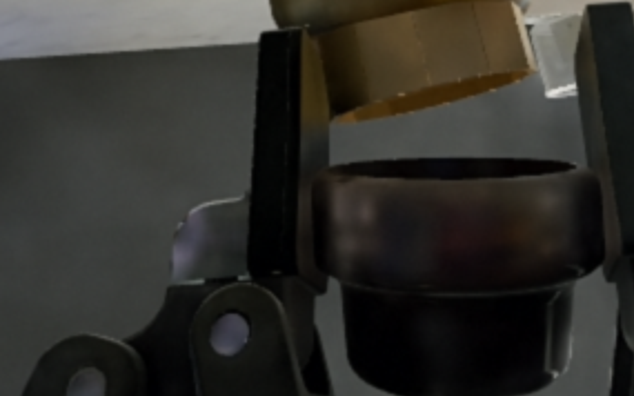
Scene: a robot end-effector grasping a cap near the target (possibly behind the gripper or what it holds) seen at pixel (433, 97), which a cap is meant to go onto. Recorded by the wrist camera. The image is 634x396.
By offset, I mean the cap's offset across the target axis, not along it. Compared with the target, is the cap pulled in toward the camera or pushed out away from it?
Pulled in

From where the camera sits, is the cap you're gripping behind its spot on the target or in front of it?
In front

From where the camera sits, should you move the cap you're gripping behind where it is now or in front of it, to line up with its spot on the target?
Behind

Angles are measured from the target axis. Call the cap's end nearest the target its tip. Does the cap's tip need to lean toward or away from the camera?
It needs to lean away from the camera.

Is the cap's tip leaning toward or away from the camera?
It's leaning toward the camera.

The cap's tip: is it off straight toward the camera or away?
Toward, by 5°.

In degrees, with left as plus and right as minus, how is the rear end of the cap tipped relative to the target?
+13°

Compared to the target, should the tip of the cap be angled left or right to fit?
Left.

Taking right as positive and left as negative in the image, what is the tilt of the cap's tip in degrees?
13°
